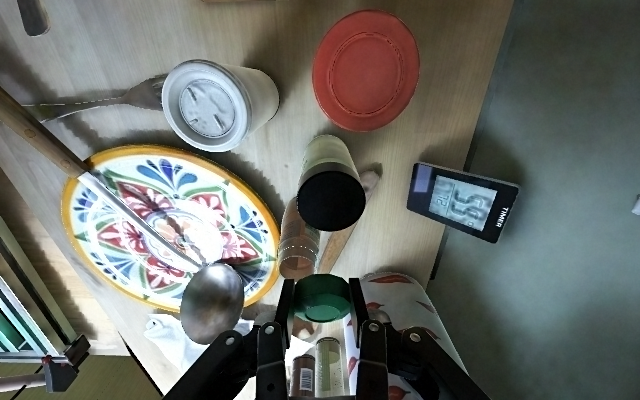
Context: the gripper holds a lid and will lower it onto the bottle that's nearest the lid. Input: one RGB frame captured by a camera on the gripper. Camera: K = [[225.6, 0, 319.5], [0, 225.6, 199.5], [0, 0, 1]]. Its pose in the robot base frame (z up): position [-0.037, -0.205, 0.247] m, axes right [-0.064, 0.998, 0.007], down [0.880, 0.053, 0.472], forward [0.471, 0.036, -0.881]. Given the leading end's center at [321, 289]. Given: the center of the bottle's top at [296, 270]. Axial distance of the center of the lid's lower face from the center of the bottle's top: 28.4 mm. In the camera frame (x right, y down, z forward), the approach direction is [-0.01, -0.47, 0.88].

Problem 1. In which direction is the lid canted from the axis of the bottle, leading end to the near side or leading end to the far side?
near side
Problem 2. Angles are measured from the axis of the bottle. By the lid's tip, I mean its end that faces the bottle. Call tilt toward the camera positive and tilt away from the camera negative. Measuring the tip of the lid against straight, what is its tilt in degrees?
+9°
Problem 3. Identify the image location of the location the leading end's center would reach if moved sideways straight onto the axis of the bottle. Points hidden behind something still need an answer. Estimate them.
[293, 299]
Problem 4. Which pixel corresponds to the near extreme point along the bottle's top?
[297, 254]
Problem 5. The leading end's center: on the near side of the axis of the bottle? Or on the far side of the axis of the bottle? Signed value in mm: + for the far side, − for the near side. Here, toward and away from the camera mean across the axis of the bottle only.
-10.9
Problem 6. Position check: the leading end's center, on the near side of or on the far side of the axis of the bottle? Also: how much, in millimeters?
10.9 mm to the near side
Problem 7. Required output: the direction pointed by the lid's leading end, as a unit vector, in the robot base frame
[-0.16, -0.02, -0.99]
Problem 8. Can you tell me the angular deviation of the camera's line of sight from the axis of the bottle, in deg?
46
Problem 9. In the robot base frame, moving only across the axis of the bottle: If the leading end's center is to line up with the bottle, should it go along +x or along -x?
+x
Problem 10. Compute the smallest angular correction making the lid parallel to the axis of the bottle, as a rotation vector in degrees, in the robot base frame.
[1, -9, 0]
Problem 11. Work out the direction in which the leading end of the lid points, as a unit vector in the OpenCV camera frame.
[-0.02, -0.61, 0.79]
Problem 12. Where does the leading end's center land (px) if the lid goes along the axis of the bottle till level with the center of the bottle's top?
[321, 261]
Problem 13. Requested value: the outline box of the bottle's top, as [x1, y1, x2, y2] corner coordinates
[276, 254, 317, 284]
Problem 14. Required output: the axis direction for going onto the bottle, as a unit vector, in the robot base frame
[0.00, 0.00, -1.00]
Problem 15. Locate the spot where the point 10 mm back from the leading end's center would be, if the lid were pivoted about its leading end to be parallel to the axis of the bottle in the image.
[321, 302]
